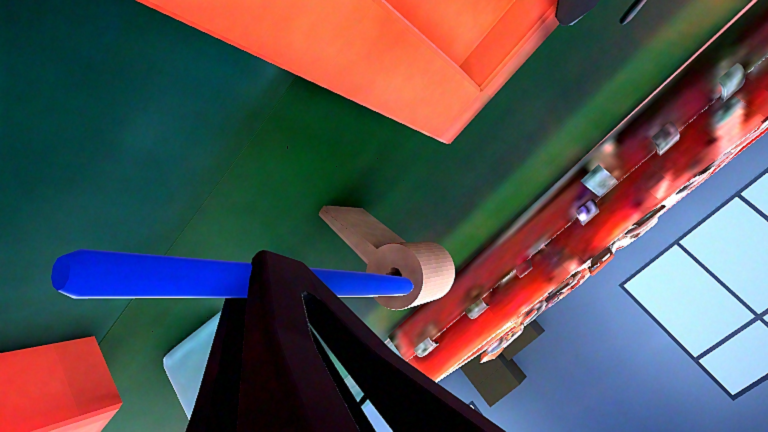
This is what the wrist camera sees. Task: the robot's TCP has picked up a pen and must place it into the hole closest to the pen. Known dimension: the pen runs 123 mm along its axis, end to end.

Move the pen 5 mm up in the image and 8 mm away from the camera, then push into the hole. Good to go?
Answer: Not yet. Tilt the pen's rear end 6 deg down in the image and 3 deg away from the camera, pivoting on its leading end. Then make that move, and slide it straight in.
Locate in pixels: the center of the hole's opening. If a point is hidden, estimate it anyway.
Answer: [393, 276]
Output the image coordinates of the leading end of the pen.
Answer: [409, 286]
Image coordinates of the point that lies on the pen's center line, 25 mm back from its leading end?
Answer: [377, 285]
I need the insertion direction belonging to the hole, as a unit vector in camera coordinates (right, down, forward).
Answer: [0.51, 0.03, 0.86]
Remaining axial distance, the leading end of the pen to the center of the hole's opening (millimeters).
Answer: 3 mm
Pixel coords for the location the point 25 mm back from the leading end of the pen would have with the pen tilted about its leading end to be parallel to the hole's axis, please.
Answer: [375, 293]
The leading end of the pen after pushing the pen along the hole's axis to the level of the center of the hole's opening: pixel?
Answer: [413, 285]
